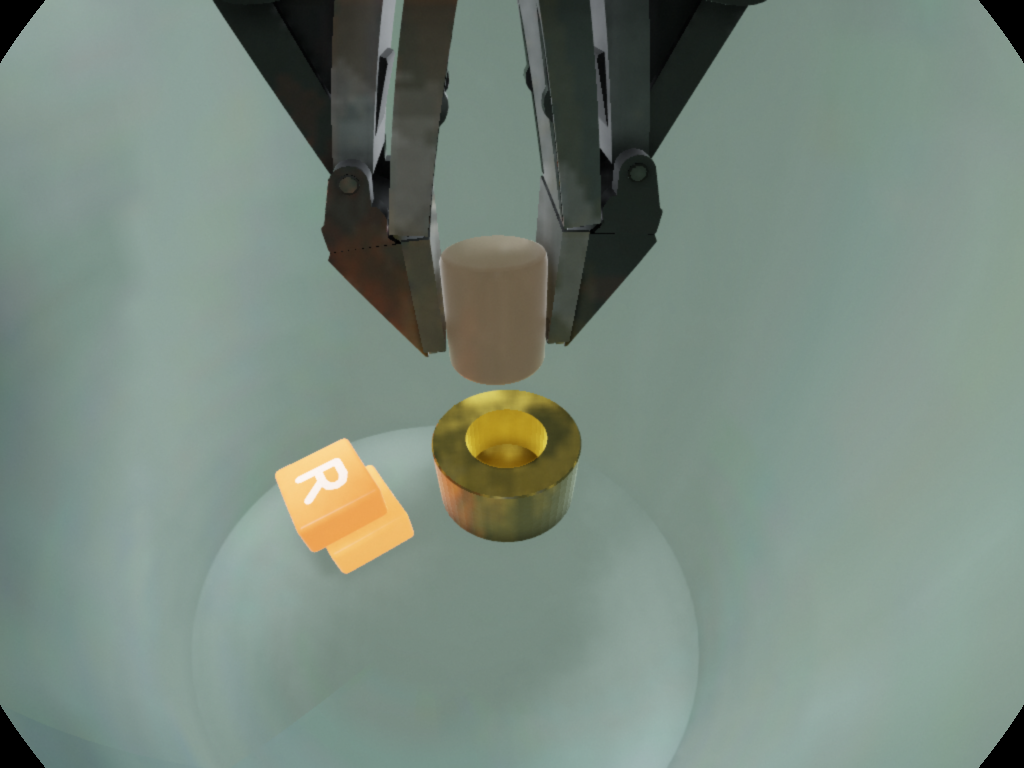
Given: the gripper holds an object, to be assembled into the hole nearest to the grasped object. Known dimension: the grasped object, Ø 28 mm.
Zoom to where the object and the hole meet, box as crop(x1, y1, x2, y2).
crop(370, 210, 700, 540)
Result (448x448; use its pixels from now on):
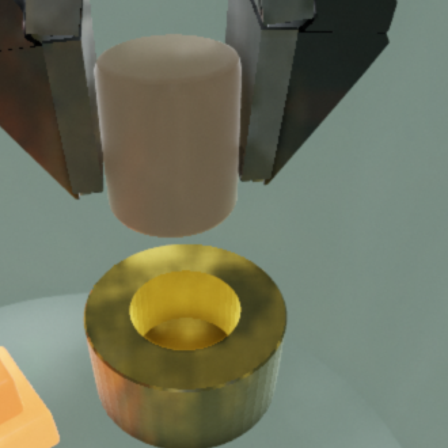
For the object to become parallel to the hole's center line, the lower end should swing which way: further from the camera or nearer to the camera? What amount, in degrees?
0°
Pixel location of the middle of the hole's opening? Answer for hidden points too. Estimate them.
(185, 307)
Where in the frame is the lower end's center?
(173, 201)
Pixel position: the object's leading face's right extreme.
(236, 199)
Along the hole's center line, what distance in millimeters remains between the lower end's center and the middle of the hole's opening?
34.7 mm
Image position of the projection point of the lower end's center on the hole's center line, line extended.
(183, 197)
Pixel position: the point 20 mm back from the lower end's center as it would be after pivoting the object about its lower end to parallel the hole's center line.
(171, 119)
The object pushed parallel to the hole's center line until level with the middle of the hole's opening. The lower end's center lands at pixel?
(176, 311)
